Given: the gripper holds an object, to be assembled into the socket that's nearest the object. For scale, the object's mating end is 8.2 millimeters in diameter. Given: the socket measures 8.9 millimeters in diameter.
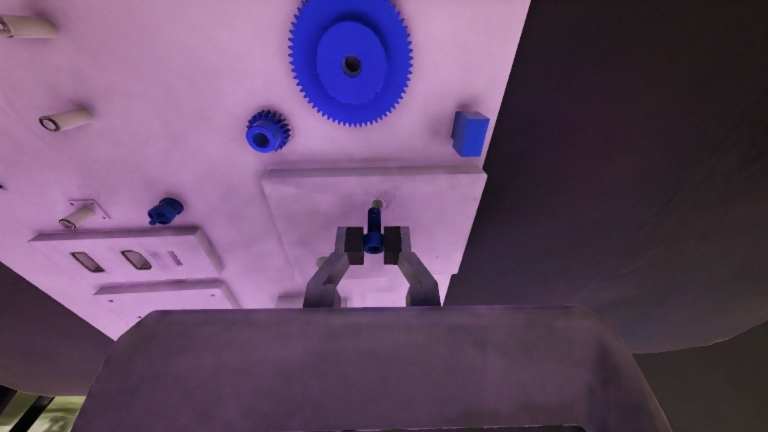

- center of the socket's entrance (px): [377, 204]
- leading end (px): [374, 210]
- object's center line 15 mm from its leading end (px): [373, 230]
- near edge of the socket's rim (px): [376, 199]
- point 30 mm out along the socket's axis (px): [379, 232]
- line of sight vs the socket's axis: 34°
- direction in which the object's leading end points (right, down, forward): [-0.01, -0.79, 0.61]
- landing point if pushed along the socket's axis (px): [373, 195]

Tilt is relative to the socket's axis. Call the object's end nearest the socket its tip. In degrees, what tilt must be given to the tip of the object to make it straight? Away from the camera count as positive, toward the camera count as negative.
+15°

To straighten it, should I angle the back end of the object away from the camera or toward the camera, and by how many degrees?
Toward the camera, 15 degrees

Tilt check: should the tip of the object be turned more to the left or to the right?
left

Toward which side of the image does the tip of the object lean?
Right

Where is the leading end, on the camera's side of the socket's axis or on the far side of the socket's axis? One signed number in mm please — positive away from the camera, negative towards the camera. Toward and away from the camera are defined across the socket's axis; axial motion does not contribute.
-7.9

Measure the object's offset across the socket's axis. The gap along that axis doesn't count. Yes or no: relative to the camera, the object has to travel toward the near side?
No
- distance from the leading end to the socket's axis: 8.2 mm
